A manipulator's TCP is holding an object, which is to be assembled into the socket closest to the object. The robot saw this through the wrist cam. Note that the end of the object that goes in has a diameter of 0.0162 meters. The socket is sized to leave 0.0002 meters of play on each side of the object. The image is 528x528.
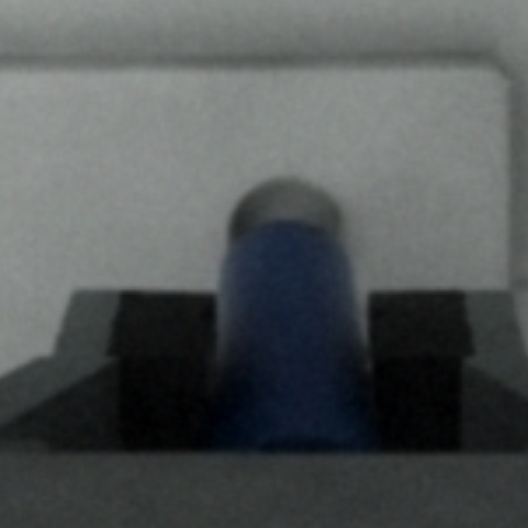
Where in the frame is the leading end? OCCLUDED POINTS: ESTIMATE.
[286, 284]

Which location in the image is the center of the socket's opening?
[287, 238]

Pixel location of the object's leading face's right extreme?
[355, 283]

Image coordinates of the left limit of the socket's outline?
[227, 238]

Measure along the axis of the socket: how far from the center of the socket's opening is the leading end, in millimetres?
Can't tell exactly when looking along the axis: roughly 30 to 56 mm. A look from the side would help.

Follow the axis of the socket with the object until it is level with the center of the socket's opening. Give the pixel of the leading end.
[280, 203]

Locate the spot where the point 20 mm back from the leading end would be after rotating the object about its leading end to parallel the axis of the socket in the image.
[290, 336]

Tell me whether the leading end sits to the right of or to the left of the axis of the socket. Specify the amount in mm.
1 mm left

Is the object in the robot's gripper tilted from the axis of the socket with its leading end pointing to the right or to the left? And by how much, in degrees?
0°

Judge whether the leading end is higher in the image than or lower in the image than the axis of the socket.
higher

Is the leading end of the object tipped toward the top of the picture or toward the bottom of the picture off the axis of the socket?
up

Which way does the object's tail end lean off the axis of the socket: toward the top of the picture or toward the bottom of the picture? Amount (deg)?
9° down
